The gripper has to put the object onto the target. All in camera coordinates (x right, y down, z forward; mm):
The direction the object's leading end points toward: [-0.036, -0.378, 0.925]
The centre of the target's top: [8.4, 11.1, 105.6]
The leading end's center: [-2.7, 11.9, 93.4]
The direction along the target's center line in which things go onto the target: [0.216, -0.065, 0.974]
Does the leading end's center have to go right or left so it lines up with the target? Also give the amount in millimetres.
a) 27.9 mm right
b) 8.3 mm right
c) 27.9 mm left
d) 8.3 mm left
b
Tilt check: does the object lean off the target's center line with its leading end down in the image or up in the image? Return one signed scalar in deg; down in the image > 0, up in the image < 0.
-18
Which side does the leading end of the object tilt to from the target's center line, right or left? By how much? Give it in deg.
left, 14°
